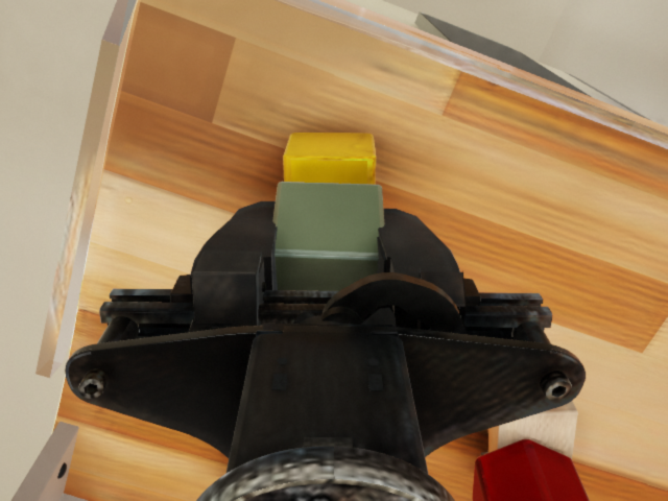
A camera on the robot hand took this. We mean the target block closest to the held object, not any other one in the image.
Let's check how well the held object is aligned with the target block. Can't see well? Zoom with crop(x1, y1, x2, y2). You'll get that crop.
crop(270, 80, 490, 300)
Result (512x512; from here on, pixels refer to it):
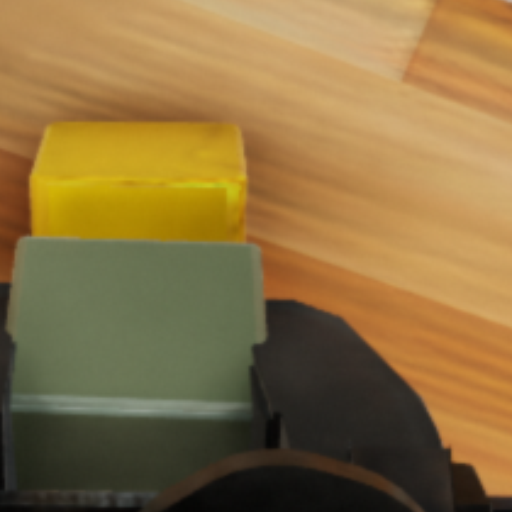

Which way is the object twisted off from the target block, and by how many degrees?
Clockwise, 2°

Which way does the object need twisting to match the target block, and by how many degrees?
Counterclockwise, 2°

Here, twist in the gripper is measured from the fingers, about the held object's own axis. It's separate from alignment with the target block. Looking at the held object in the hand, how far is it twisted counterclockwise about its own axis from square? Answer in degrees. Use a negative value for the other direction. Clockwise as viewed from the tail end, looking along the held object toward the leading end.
-1

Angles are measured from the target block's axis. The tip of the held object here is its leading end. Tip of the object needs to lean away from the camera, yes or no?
Yes

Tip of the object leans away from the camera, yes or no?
No

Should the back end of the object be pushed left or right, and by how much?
Left, 2°

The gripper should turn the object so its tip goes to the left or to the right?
So the tip goes to the right.
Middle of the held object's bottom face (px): [136, 326]
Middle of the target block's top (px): [137, 283]
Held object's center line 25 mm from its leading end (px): [130, 468]
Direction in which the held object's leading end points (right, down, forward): [0.02, -0.69, 0.73]
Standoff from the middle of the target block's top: 14.8 mm
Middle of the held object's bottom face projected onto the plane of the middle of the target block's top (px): [139, 284]
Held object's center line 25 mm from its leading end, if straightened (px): [129, 413]
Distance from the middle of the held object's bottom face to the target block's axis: 0.3 mm
